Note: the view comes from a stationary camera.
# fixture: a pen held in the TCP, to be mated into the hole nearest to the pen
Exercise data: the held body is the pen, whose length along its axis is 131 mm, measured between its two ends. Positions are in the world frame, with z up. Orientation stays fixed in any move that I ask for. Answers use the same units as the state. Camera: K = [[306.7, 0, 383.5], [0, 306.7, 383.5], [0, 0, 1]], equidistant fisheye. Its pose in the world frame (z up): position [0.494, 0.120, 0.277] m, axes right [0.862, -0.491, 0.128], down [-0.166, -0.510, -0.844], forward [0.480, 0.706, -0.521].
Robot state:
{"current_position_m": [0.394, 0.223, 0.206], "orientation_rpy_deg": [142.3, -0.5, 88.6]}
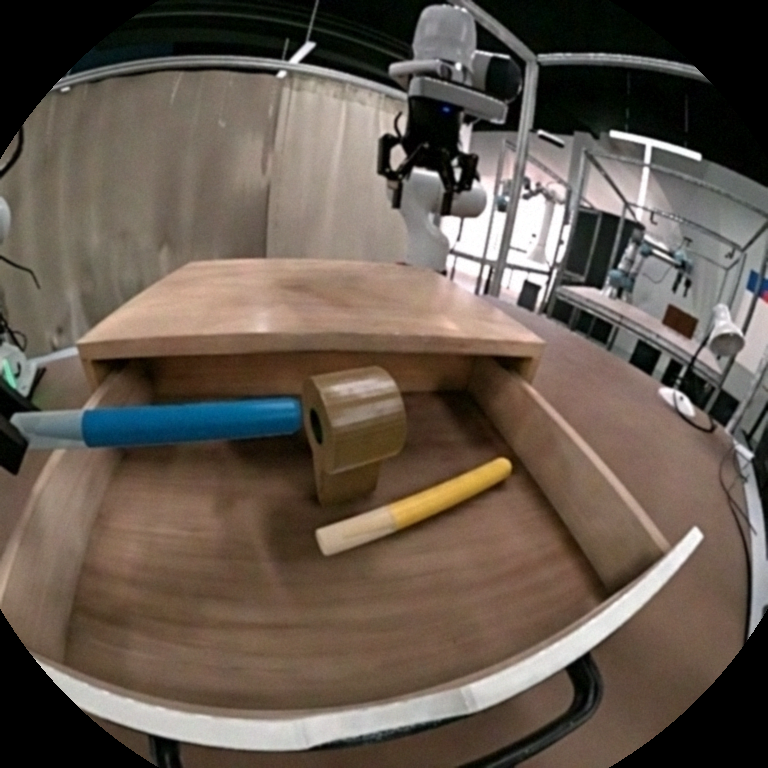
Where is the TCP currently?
[0.394, 0.223, 0.206]
